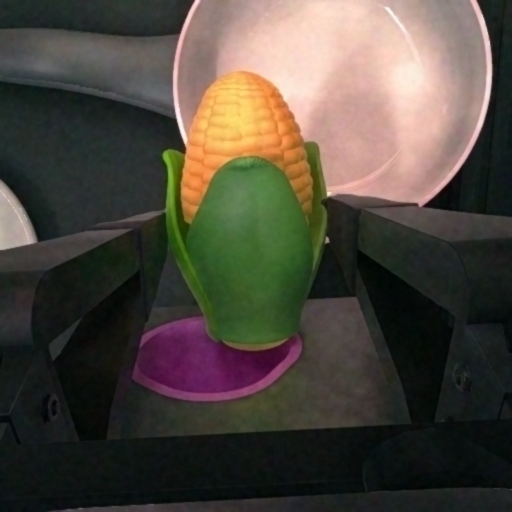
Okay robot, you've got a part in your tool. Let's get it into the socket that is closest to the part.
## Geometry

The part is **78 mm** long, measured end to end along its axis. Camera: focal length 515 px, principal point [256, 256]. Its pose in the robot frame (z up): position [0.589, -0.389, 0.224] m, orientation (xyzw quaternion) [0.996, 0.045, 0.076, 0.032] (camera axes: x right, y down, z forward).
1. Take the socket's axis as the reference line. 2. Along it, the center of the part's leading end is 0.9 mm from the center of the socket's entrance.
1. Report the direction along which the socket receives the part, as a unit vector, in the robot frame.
[0.18, -0.95, -0.25]
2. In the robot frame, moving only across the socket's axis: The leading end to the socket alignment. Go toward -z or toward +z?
+z
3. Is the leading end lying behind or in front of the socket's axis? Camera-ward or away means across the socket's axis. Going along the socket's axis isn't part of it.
Behind
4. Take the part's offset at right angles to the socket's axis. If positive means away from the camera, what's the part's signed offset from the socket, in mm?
+6.2 mm
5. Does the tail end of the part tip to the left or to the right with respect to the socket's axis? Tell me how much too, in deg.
0°
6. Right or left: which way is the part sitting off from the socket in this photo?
right
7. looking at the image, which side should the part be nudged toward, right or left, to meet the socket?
left
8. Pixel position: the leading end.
[255, 333]
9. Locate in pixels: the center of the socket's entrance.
[214, 349]
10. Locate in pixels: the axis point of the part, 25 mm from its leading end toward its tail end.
[251, 258]
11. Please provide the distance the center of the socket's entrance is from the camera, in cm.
15.9 cm
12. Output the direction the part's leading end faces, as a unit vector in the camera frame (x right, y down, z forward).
[0.05, 0.94, 0.33]
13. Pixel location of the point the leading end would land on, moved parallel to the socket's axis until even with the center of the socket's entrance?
[255, 336]
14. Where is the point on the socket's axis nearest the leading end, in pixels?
[214, 346]
